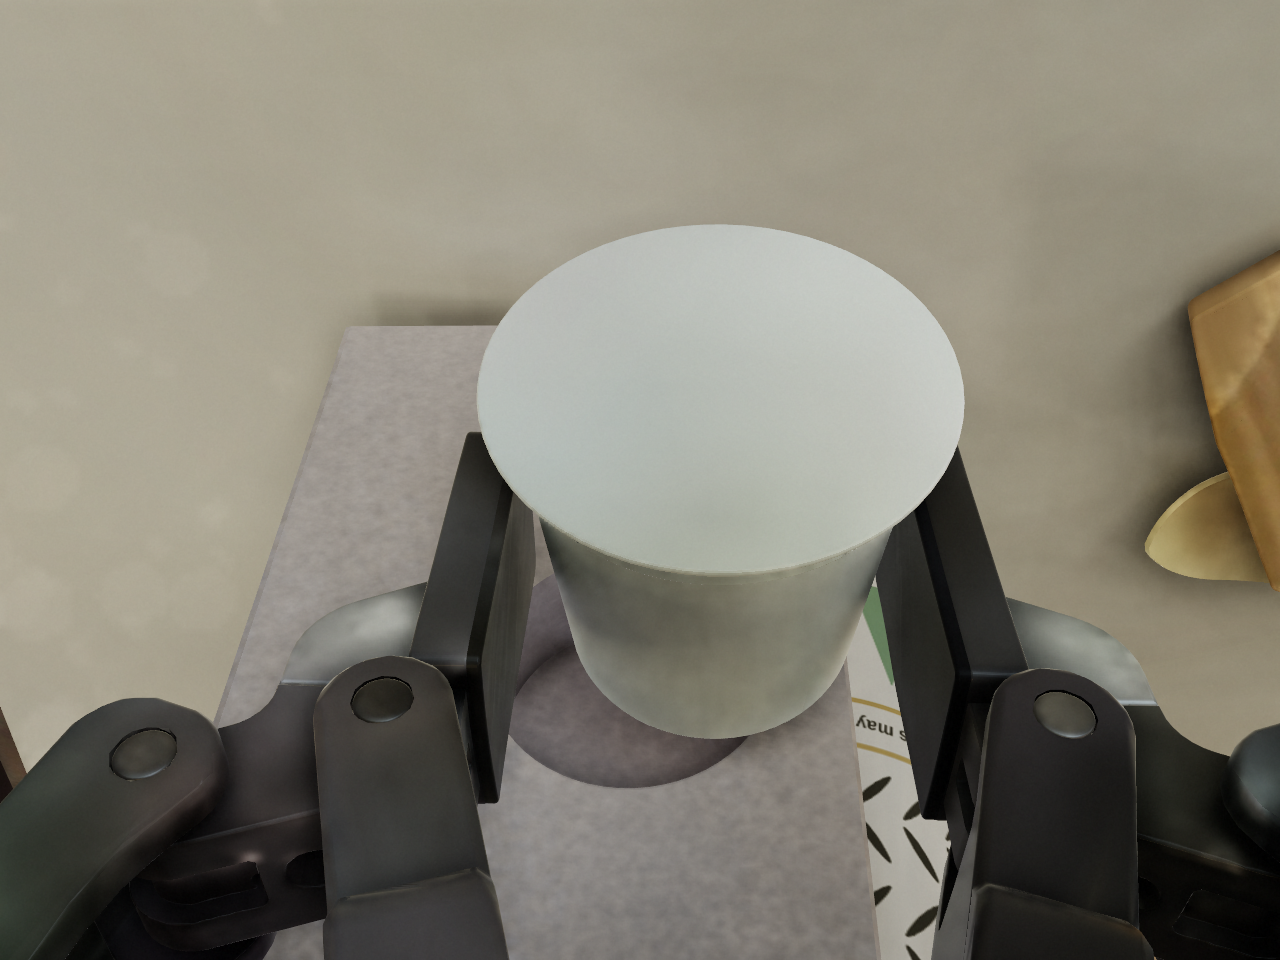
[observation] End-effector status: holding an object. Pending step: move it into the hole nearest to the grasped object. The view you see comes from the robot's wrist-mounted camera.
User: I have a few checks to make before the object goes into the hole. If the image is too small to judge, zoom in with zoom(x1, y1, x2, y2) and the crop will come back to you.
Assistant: zoom(350, 200, 1060, 910)
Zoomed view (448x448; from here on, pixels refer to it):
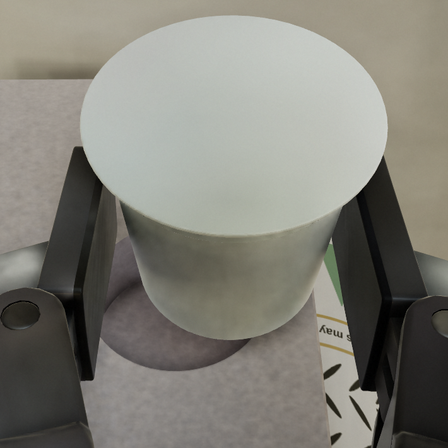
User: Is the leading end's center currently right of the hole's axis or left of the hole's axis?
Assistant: right
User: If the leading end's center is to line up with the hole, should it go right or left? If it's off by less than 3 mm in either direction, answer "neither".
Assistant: left
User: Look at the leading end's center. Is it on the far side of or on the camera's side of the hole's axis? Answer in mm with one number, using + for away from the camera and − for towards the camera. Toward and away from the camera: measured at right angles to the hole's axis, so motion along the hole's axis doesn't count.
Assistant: -3.6
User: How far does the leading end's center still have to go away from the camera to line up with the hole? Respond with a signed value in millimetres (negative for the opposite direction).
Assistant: 3.6
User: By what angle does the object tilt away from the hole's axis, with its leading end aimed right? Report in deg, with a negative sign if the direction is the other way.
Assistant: 0
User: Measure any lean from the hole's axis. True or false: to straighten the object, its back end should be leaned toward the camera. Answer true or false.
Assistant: false
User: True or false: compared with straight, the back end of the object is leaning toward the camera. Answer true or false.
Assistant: true
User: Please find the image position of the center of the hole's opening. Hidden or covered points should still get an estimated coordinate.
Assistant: [177, 290]
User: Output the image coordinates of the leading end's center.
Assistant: [227, 260]
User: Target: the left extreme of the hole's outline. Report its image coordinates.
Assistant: [87, 292]
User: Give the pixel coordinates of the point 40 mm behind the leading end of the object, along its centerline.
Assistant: [231, 129]
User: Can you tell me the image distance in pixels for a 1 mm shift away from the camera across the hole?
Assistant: 3.6
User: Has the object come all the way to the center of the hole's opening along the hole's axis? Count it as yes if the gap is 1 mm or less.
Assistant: no
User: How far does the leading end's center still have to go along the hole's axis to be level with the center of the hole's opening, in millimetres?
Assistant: 15.2 mm
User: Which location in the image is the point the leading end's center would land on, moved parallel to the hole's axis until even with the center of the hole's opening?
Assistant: [226, 302]
